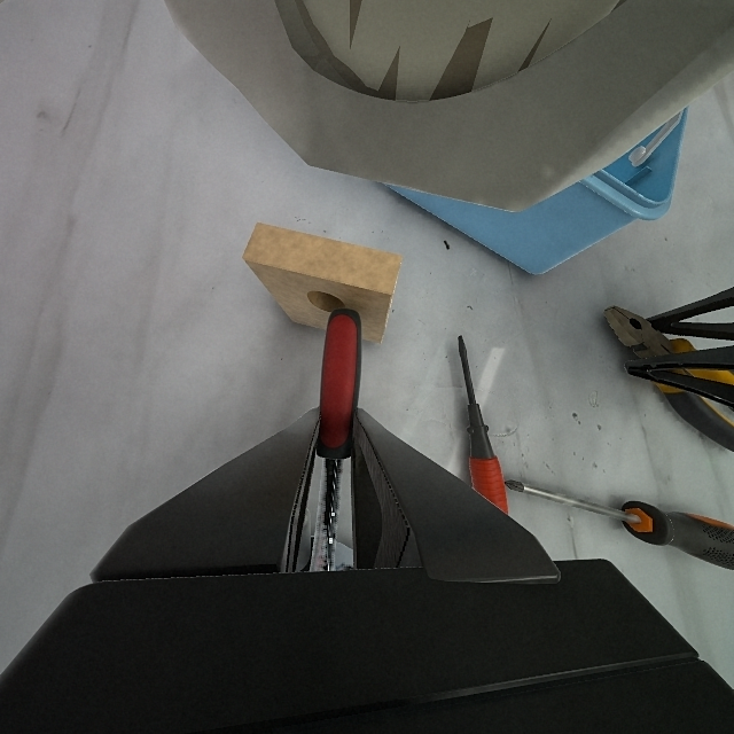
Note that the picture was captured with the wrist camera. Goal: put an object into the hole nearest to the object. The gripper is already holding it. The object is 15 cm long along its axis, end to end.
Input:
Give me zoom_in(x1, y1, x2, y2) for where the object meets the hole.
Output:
zoom_in(260, 240, 440, 420)
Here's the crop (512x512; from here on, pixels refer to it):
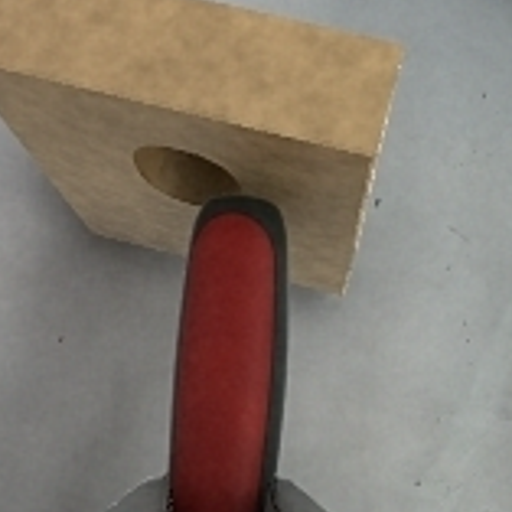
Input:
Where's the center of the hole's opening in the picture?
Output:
(189, 180)
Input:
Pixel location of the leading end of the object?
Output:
(243, 201)
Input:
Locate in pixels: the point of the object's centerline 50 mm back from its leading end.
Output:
(215, 495)
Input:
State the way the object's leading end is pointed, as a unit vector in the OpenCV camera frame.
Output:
[0.08, -0.98, 0.17]
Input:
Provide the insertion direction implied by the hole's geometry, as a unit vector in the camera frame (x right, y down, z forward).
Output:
[0.25, -0.95, 0.20]
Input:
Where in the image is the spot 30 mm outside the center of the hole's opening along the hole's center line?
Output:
(136, 343)
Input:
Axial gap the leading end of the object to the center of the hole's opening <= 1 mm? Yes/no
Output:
Yes
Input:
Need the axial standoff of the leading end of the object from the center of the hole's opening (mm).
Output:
0.9 mm
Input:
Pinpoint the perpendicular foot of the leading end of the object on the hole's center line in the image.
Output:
(187, 185)
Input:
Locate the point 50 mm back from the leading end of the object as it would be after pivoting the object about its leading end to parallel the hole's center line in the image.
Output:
(158, 485)
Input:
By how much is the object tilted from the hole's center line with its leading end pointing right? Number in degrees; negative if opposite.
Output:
-10
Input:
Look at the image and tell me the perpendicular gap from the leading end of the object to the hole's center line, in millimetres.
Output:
10.1 mm
